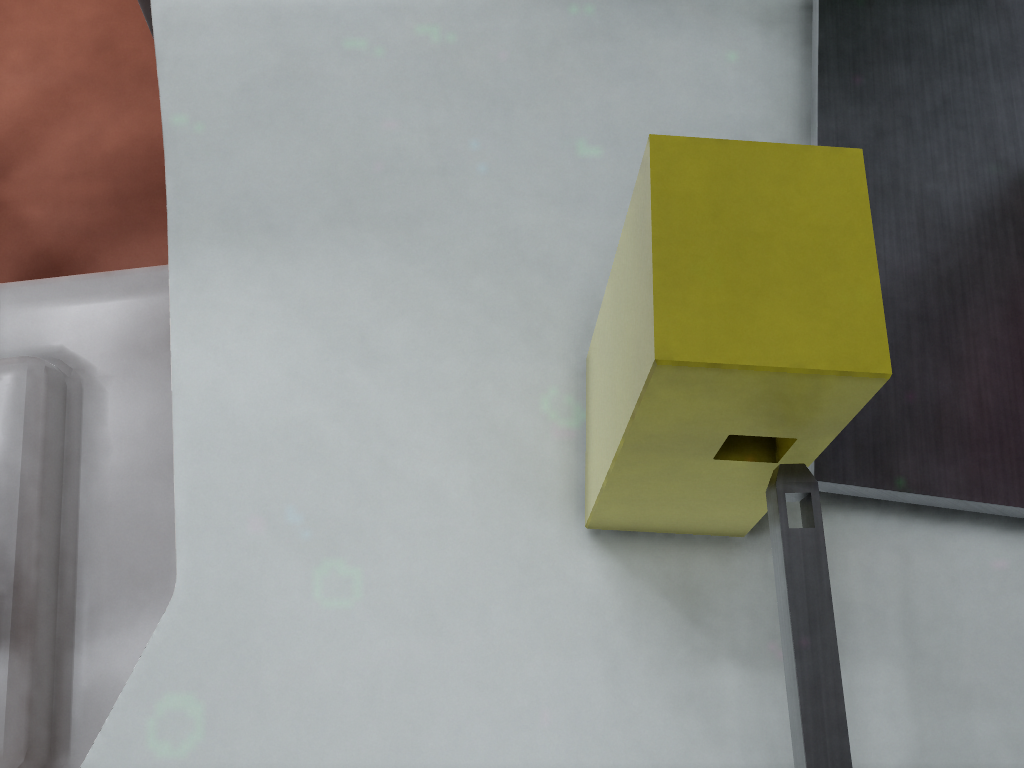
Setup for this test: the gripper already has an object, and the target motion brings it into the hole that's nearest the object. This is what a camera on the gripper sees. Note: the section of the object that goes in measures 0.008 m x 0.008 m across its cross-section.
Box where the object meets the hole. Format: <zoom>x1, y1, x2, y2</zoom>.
<zoom>640, 350, 910, 620</zoom>
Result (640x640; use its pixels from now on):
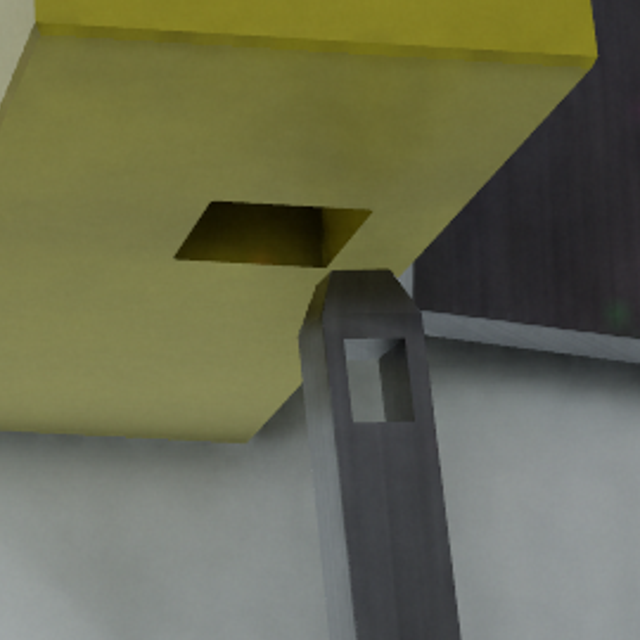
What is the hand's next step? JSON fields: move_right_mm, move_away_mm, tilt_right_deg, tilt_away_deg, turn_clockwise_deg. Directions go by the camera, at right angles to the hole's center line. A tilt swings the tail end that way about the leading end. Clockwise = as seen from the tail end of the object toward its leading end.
{"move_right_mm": -6.3, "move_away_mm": 4.5, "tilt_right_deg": -2, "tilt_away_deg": -7, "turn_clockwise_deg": 4}
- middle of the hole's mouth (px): (270, 235)
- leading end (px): (353, 276)
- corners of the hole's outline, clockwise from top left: (211, 200), (374, 210), (326, 268), (172, 259)
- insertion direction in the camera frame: [0.04, -0.90, 0.43]
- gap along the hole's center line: 5.7 mm
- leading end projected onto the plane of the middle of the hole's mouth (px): (347, 210)
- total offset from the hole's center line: 7.8 mm
